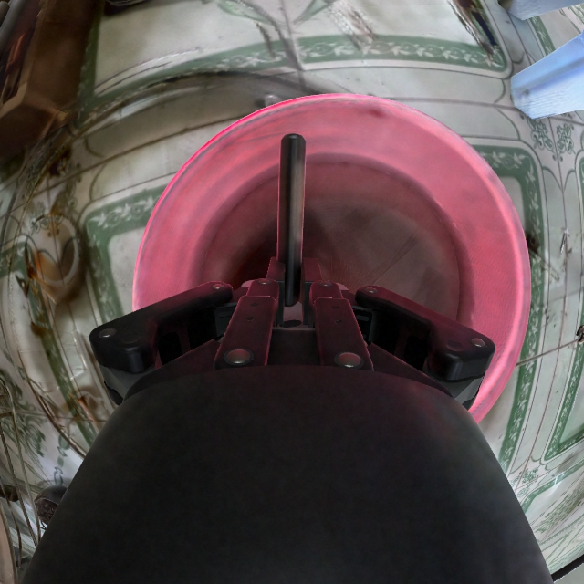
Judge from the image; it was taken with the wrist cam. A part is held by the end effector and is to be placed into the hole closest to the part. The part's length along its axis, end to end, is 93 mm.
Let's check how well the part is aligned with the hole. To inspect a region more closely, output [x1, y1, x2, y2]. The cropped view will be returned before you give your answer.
[240, 230, 380, 370]
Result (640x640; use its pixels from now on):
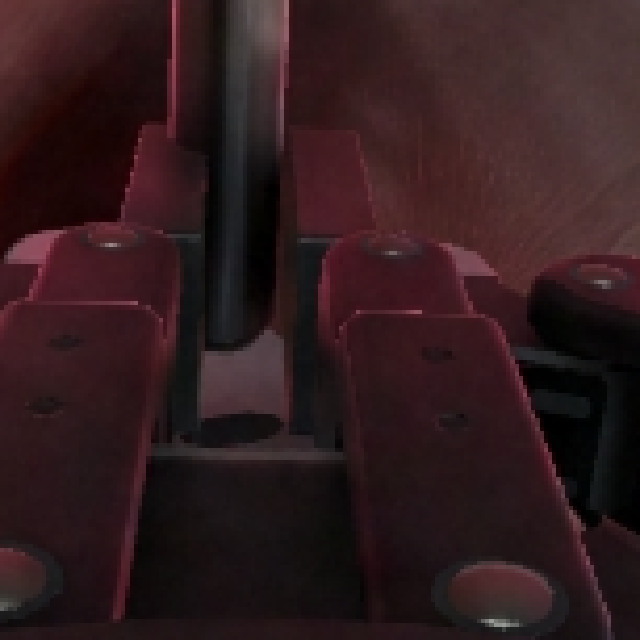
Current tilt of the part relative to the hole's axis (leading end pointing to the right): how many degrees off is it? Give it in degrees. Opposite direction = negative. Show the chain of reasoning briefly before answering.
Leading end at (219, 347)
30 mm back along its center line: (226, 111)
If it were straight, that would be at (193, 104)
The difference has a component of 32.2 px to the right
At about 8.53 px/mm, that's 32.2 / 8.53 = 3.8 mm
Its back end leans asin(3.8 / 30) = 7° that way, so its leading end points to the left
Answer: -7
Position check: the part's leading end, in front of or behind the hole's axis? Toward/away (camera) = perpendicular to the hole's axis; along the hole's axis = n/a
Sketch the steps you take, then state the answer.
Leading end at (219, 347), hole at (231, 429)
Gap along the axis ≈ 13.4 mm
Pushed straight in, it lands at (230, 449)
Its miss has a component of 20.1 px toward the viewer
Scale that way ≈ 2.51 px/mm
Offset = 20.1 / 2.51 = 8.0 mm
Answer: in front
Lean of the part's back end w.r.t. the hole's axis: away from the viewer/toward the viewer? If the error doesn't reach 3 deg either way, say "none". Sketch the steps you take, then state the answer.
If it were straight, the part would be seen about 75° from end-on
It's seen about 64° from end-on
Its back end leans 75 - 64 = 11° toward the viewer, so its leading end points away from the viewer
Answer: toward
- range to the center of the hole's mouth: 17.6 cm
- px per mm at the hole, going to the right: 7.6
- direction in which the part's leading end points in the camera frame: [-0.03, 0.92, 0.39]
